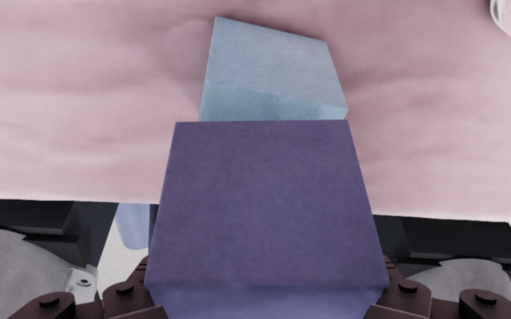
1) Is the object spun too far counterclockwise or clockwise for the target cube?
Counterclockwise

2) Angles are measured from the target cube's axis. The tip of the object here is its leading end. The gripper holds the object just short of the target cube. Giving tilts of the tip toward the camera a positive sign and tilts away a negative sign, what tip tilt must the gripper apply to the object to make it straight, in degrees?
-4°

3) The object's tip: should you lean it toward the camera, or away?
away

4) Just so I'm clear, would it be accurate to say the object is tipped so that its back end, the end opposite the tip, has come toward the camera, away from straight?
No
